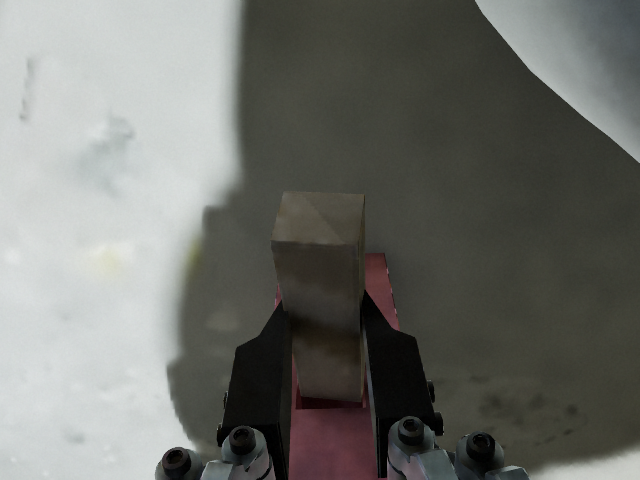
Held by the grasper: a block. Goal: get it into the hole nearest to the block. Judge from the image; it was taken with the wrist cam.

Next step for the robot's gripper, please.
Tilt the block's rear end 18.0° away from the camera, pivoting on its leading end. Turn it 8.7° counterclockwise, as seen from its rear end. Move the block 1.6 mm left. Then push it straight in.
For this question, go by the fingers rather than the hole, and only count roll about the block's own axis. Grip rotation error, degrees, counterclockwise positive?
-9.8°
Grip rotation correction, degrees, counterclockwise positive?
+9.8°
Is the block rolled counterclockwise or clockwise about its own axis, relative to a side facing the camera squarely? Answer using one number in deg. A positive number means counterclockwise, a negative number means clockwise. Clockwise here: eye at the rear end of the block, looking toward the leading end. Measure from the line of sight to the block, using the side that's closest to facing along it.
-12.0
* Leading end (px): [334, 376]
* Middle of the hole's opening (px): [330, 386]
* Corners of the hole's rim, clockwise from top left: [298, 367], [362, 365], [366, 407], [295, 409]
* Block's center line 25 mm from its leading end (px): [330, 340]
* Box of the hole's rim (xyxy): [295, 365, 366, 409]
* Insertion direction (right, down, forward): [0.05, 0.88, 0.48]
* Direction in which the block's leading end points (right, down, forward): [0.07, 0.69, 0.72]
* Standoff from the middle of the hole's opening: 4.4 mm
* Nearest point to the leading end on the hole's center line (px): [329, 377]
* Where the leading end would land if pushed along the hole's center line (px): [334, 385]
